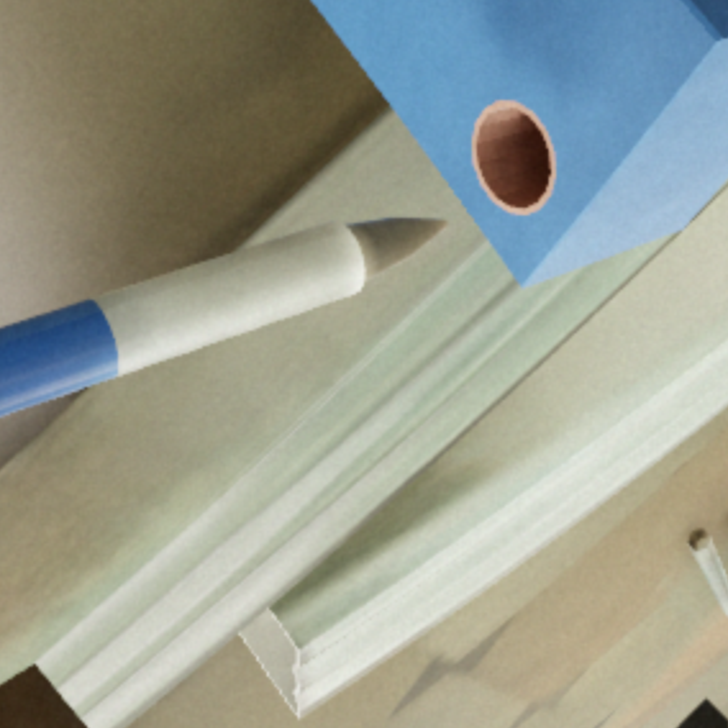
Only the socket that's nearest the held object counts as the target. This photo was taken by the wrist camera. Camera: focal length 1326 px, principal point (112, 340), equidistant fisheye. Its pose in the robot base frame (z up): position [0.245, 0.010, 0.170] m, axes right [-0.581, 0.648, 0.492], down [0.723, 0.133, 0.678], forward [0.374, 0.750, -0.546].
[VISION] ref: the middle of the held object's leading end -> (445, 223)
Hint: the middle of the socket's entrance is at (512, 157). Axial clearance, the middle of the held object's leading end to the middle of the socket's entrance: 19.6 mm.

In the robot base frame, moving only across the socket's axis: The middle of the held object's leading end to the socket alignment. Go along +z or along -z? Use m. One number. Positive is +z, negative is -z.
-0.007
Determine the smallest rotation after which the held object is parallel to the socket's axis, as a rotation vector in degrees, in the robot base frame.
[-3, -2, -7]
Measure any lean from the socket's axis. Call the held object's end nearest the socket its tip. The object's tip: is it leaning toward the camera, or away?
toward
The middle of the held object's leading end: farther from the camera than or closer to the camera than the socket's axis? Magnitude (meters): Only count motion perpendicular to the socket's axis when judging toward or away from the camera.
closer, 0.004 m
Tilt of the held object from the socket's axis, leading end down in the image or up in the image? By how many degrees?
up, 1°
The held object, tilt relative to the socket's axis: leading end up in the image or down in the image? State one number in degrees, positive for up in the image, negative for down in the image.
1
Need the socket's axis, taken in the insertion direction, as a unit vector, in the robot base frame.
[-0.53, 0.85, 0.00]
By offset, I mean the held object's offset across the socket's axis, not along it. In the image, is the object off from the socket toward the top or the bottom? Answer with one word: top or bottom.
bottom
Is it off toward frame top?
No
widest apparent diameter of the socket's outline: 104 px
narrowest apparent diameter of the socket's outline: 71 px
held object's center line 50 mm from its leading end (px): (115, 334)
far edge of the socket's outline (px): (479, 168)
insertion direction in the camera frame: [0.86, -0.27, 0.44]
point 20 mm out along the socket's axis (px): (414, 185)
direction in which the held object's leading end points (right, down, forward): [0.90, -0.30, 0.32]
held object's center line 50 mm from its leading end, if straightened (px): (133, 319)
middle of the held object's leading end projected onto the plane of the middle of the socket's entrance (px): (541, 193)
